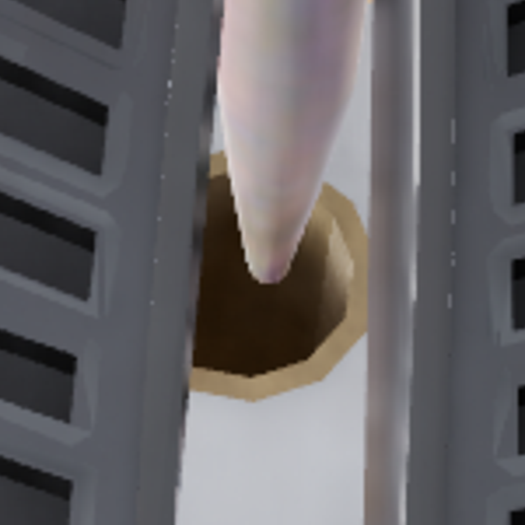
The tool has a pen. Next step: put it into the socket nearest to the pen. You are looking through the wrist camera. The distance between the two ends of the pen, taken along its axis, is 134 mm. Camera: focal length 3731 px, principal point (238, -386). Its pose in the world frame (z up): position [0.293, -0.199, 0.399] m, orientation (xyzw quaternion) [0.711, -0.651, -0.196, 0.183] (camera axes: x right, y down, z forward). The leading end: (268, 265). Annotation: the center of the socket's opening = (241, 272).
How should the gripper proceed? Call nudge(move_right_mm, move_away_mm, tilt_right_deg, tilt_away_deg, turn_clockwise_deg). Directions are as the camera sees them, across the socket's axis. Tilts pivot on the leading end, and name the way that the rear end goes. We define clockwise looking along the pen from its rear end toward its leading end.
nudge(-1.3, 1.1, 1, 0, 0)

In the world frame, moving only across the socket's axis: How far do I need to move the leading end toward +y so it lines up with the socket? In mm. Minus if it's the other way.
1.3

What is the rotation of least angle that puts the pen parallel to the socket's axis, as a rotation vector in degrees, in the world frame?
[0, 0, -1]

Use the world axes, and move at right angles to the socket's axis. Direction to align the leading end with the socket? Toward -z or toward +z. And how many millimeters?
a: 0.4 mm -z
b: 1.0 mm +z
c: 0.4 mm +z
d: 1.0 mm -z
d

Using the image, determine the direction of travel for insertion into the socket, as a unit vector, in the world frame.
[-0.92, -0.01, -0.40]

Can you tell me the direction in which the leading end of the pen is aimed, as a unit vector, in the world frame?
[-0.91, -0.02, -0.41]

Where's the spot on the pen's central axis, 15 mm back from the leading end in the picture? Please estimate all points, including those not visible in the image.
(281, 132)

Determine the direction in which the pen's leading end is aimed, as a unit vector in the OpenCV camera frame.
[-0.03, 0.57, 0.82]

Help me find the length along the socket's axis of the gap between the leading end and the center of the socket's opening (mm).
3.5

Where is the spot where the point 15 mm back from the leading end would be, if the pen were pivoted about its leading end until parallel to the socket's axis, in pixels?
(284, 131)

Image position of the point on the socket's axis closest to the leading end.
(244, 243)

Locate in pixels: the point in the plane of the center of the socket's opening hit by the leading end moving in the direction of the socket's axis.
(264, 293)
